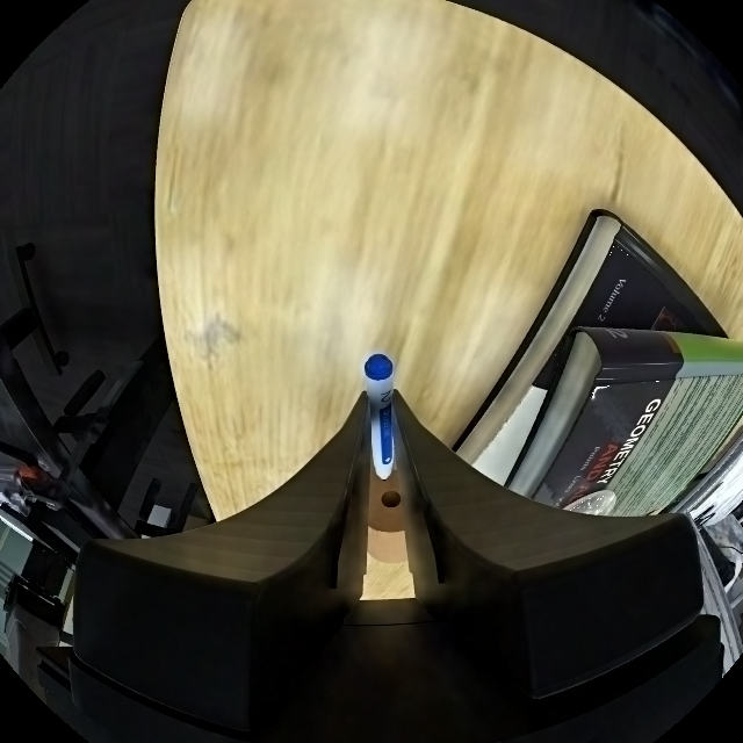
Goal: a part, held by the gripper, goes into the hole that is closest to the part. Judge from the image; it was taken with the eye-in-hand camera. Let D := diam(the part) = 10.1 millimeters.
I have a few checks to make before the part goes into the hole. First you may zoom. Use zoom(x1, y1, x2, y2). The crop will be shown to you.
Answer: zoom(310, 400, 430, 520)
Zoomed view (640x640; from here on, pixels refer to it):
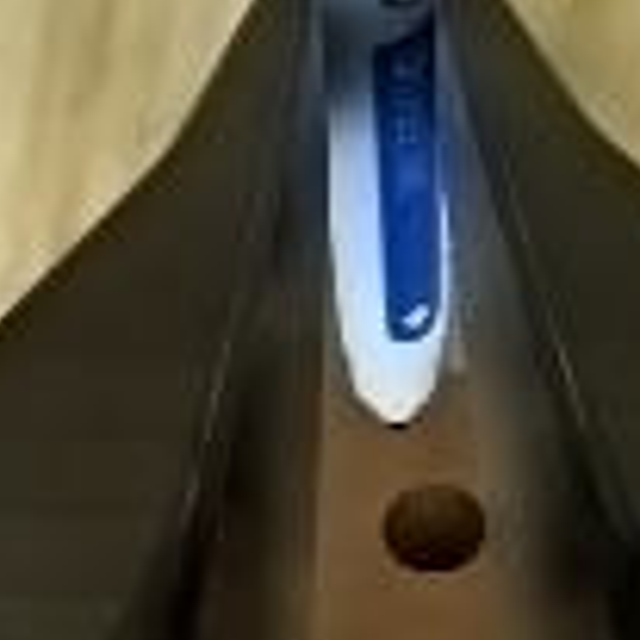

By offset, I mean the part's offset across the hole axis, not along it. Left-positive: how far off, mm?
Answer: 3 mm

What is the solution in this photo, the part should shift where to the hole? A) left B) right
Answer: B

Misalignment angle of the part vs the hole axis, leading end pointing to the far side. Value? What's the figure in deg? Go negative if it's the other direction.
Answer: 10

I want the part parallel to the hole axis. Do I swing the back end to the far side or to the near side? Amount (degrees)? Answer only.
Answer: Far side, 10°

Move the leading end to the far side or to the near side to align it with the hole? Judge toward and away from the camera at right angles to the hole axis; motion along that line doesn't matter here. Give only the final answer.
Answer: Near side

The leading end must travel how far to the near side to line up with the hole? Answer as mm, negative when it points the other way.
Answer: 10

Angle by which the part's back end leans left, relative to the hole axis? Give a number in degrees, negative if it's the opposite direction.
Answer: -1
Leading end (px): [397, 425]
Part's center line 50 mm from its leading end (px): [385, 180]
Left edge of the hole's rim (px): [381, 531]
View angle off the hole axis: 31°
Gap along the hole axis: 7 mm
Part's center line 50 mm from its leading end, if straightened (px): [372, 107]
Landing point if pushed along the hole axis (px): [399, 458]
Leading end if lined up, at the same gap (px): [433, 496]
